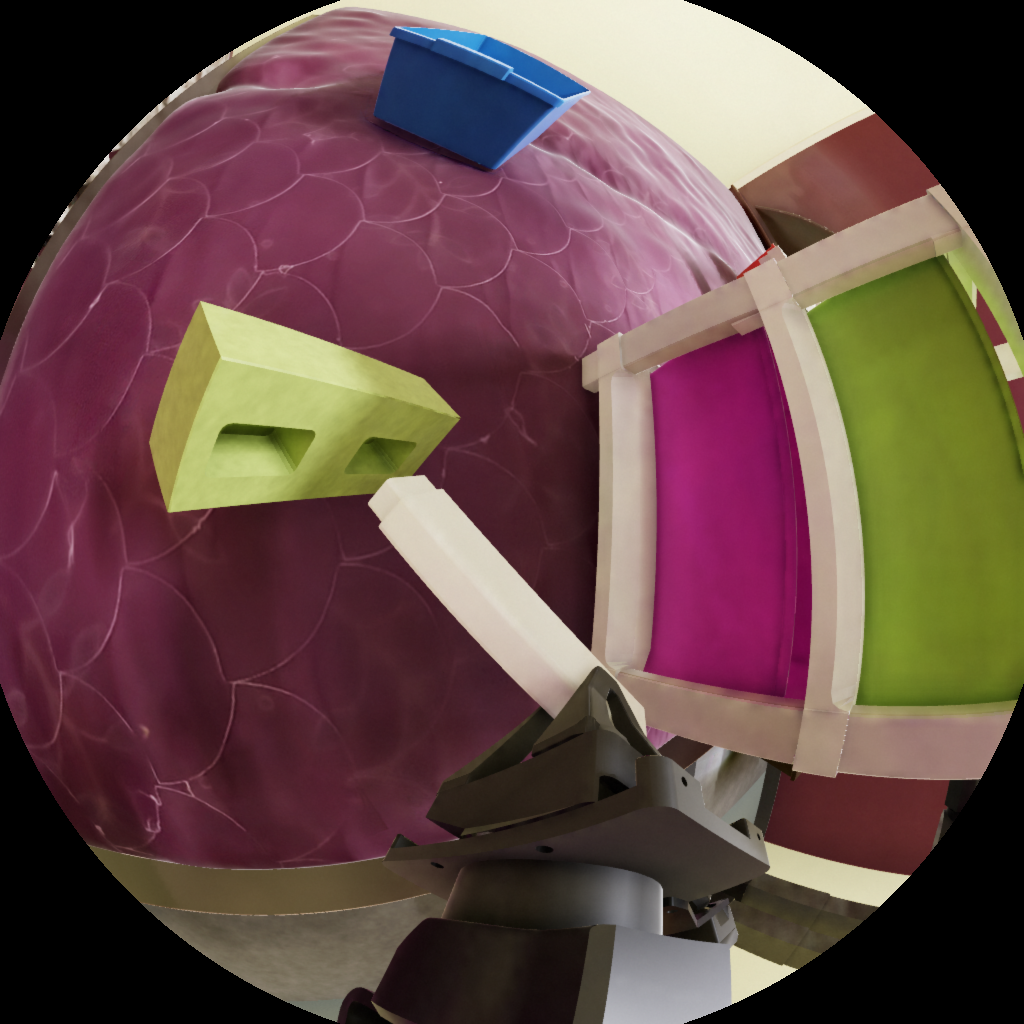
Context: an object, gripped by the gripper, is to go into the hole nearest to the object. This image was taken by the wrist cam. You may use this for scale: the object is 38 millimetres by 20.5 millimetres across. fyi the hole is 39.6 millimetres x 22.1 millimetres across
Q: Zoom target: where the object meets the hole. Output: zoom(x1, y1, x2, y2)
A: zoom(260, 410, 660, 810)
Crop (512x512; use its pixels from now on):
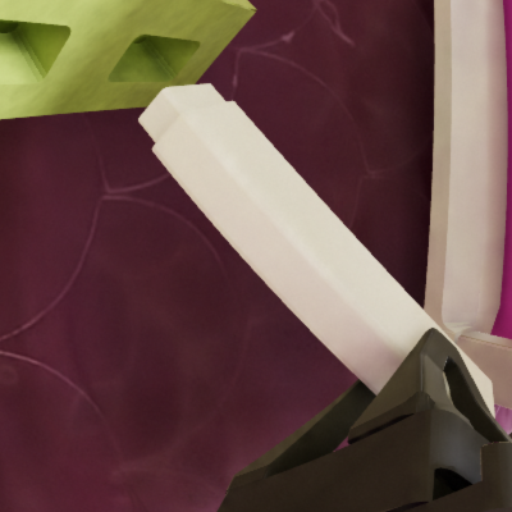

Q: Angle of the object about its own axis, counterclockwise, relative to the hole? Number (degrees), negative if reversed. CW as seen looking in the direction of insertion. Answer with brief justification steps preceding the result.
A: Across its leading end, its midline runs from x=163, y=116 to x=190, y=85
Matched to the hole, that would run from x=163, y=116 to x=189, y=85
So it's rolled about 2° clockwise
So: -2

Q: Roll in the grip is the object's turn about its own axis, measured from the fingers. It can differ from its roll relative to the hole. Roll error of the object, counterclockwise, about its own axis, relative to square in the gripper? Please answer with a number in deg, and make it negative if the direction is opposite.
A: -3

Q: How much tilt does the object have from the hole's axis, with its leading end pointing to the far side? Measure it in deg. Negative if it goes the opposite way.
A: -5

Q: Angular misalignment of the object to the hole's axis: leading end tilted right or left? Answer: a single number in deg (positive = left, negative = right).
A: +1
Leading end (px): x=176, y=101
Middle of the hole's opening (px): x=156, y=60
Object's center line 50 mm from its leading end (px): x=269, y=209
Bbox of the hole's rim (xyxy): [104, 33, 203, 82]
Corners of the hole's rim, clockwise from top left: x=138, y=33, x=203, y=41, x=171, y=81, x=104, y=82
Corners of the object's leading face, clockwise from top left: x=164, y=87, x=212, y=83, x=186, y=112, x=135, y=121
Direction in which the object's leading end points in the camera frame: [-0.67, -0.74, 0.07]
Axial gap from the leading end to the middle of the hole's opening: 18.0 mm
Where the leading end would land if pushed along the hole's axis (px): x=149, y=65
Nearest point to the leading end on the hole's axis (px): x=184, y=95
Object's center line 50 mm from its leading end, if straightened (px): x=266, y=210
